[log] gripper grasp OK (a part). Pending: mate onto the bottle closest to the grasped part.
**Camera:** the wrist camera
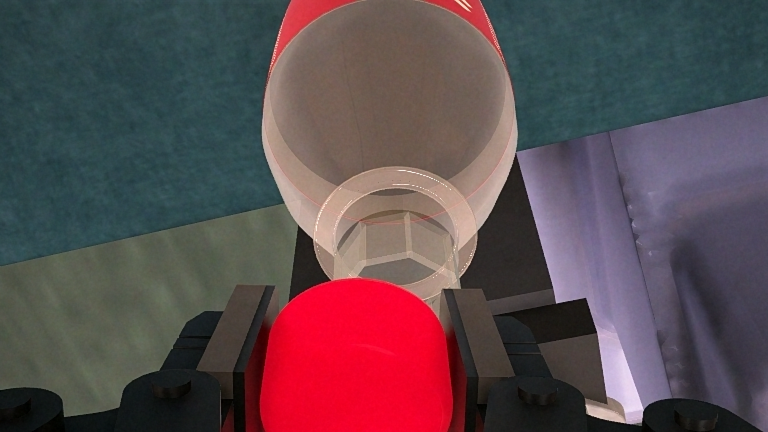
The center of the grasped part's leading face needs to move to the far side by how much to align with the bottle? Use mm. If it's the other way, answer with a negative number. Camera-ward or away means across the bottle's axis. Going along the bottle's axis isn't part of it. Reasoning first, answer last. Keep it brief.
Leading end at x=357, y=344, bottle at x=398, y=305
Gap along the axis ≈ 14.6 mm
Pushed straight on, it lands at x=358, y=291
Its miss has a component of 14.5 px to the near side
Scale that way ≈ 4.43 px/mm
Offset = 14.5 / 4.43 = 3.3 mm
Answer: 3.3
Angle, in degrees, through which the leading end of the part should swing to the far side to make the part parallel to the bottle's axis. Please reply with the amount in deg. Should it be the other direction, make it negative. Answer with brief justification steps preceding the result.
Leading end at x=357, y=344
10 mm back along its center line: x=356, y=386
If it were straight, that would be at x=356, y=386
The difference has a component of 0.6 px to the far side
At about 4.77 px/mm, that's 0.6 / 4.77 = 0.1 mm
Its tail end leans asin(0.1 / 10) = 1° that way, so its leading end points to the near side
Answer: 1
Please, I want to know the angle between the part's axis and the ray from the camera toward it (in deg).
41
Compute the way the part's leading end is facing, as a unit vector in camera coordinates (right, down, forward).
[-0.01, -0.55, 0.84]
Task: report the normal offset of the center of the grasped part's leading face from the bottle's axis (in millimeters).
7.9
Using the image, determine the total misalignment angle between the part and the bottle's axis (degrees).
1
